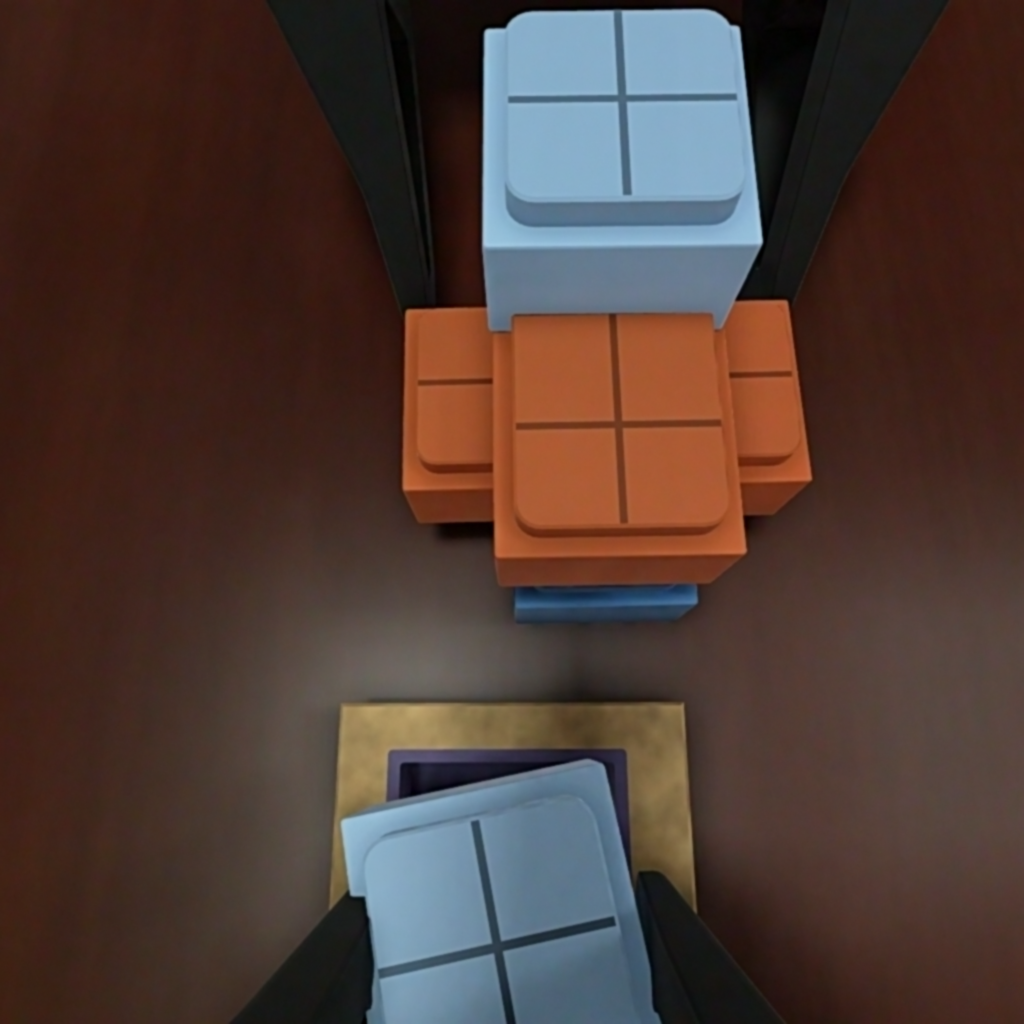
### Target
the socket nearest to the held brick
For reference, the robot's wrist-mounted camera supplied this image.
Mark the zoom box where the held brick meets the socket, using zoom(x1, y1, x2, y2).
zoom(290, 574, 740, 1024)
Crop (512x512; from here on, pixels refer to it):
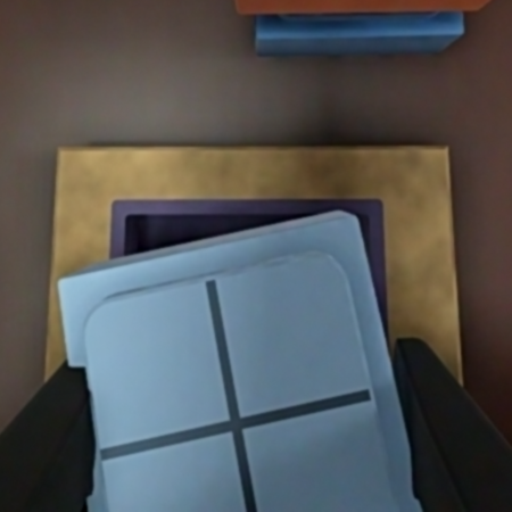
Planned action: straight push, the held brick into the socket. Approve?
Not yet. Turn the held brick 11.5° clockwise, as seen from its back end. Then guide it straight in.
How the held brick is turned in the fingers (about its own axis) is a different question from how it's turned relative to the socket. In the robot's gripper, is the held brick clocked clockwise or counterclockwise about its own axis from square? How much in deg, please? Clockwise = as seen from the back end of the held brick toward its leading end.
11.7° counterclockwise
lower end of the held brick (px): (243, 372)
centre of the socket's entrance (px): (247, 346)
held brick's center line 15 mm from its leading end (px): (238, 402)
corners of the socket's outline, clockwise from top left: (125, 214), (369, 213), (379, 489), (115, 489)
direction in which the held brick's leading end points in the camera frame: [0.02, 0.28, 0.96]
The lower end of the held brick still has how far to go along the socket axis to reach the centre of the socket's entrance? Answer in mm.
Unclear when looking along the axis: about 11 to 25 mm. A side view would settle it.
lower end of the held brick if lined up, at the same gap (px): (244, 371)
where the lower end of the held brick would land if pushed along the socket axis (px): (245, 347)
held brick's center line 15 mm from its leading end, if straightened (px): (240, 402)
